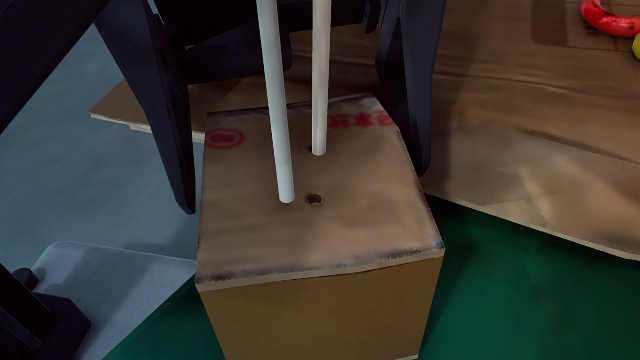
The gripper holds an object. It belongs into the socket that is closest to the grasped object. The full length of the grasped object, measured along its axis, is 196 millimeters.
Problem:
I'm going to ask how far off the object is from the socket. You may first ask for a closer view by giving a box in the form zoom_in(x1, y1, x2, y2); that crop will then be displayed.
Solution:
zoom_in(220, 130, 350, 260)
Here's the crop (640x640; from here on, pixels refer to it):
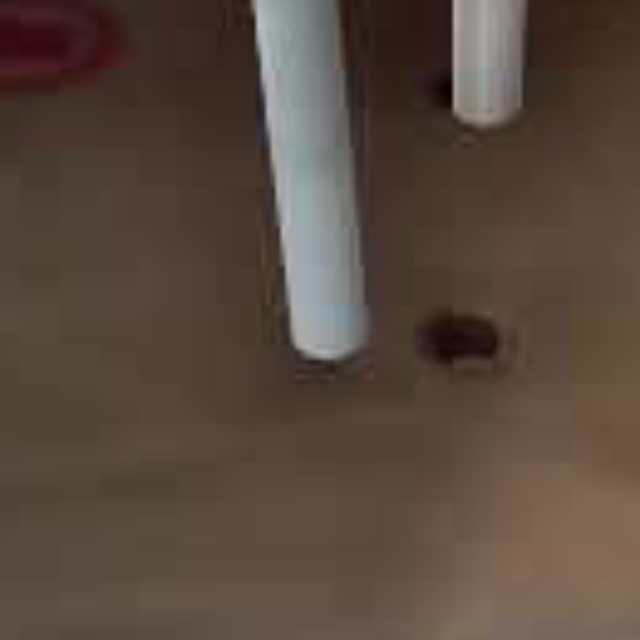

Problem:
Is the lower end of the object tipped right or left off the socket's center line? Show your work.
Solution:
Lower end at (331, 342)
20 mm back along its center line: (303, 77)
If it were straight, that would be at (292, 111)
The difference has a component of 13.4 px right
At about 17.63 px/mm, that's 13.4 / 17.63 = 0.8 mm
Its back end leans asin(0.8 / 20) = 2° that way, so its lower end points left
Answer: Left

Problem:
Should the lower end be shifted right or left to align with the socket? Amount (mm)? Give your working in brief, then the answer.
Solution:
Lower end at (331, 342), socket at (466, 341)
Gap along the axis ≈ 3.1 mm
Pushed straight in, it lands at (336, 373)
Its miss has a component of 133.0 px left
Scale that way ≈ 15.62 px/mm
Offset = 133.0 / 15.62 = 8.5 mm
Answer: Right, 8.5 mm

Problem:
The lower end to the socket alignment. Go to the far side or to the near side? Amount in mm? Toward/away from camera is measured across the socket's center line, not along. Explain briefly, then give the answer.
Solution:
Lower end at (331, 342), socket at (466, 341)
Gap along the axis ≈ 3.1 mm
Pushed straight in, it lands at (336, 373)
Its miss has a component of 14.2 px to the near side
Scale that way ≈ 11.87 px/mm
Offset = 14.2 / 11.87 = 1.2 mm
Answer: Far side, 1.2 mm

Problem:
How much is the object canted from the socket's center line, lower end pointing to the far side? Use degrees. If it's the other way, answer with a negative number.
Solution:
-9

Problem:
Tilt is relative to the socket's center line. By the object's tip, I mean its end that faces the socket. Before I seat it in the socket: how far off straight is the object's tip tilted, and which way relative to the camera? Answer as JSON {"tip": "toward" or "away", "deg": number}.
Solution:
{"tip": "toward", "deg": 9}

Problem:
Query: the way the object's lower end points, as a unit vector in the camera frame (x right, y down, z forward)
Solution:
[0.04, 0.79, 0.62]
